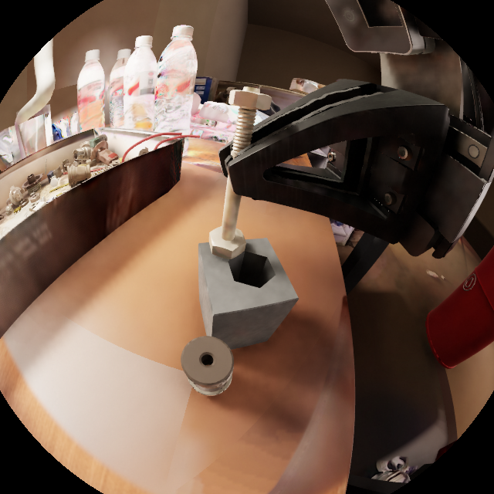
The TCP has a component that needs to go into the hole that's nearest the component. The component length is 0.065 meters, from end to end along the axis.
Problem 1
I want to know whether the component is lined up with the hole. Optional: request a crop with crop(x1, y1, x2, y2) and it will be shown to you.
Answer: crop(80, 50, 350, 320)
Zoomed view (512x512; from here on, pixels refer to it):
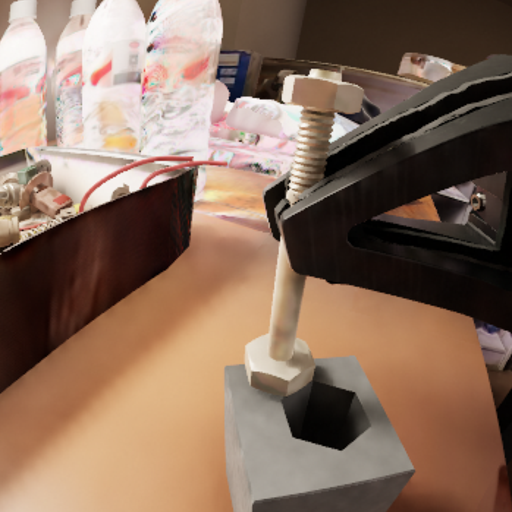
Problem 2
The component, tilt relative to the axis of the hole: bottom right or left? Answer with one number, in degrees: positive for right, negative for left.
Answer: 0
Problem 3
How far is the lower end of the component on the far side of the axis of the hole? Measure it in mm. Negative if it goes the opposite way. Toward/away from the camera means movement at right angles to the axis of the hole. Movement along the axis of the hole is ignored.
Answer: 9
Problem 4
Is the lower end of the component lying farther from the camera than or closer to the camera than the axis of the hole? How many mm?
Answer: 9 mm farther
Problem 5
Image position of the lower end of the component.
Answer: [277, 372]
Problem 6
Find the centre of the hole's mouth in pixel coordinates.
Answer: [326, 413]
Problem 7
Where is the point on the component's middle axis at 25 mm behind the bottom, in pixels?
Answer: [290, 282]
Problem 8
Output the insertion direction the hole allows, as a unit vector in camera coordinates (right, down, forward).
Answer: [-0.17, 0.72, 0.68]
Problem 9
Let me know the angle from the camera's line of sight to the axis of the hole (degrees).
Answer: 42
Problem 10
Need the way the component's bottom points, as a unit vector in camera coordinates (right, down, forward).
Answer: [-0.17, 0.72, 0.68]
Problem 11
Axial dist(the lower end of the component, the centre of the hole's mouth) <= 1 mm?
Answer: Yes
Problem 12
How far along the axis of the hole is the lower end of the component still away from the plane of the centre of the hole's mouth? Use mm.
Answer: 0 mm
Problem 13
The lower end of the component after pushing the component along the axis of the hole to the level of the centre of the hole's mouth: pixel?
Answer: [277, 373]
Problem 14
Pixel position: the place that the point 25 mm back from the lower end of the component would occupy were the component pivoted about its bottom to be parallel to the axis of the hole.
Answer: [291, 282]
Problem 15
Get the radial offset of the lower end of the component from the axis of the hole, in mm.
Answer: 16
